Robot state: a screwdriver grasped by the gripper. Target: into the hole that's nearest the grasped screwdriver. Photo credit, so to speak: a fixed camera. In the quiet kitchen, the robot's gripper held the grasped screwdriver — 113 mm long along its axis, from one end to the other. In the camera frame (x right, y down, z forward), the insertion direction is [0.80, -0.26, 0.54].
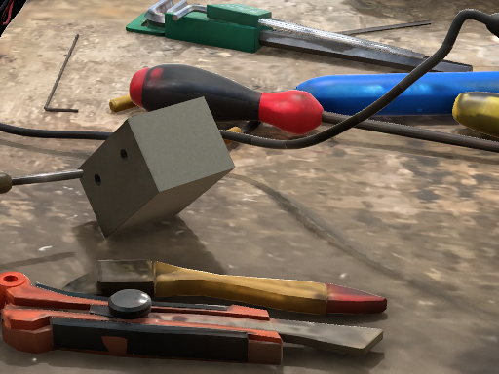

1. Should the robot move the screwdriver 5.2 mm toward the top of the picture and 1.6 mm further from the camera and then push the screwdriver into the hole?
No. That move goes the wrong way. Tilt the screwdriver's tail end 10° toward the bottom of the picture and 10° nearer to the camera, pivoting on its leading end. Move the screwdriver 5.2 mm toward the bottom of the picture and 1.6 mm further from the camera. Then push it straight in.
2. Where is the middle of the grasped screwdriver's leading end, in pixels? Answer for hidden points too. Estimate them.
(83, 173)
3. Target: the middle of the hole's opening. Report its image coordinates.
(97, 179)
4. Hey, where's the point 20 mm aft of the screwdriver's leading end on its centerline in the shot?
(45, 178)
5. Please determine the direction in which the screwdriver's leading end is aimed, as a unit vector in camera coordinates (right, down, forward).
[0.91, -0.12, 0.39]
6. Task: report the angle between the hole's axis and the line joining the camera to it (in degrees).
63
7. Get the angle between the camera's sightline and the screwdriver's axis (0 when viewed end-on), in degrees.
74
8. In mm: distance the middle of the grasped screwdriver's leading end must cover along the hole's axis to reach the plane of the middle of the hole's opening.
7.7 mm
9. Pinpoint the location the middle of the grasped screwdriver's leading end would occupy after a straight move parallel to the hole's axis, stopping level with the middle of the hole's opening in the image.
(96, 169)
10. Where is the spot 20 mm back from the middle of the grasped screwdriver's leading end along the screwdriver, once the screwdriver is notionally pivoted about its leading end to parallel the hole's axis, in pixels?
(48, 183)
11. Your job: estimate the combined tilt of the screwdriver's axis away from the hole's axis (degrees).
14
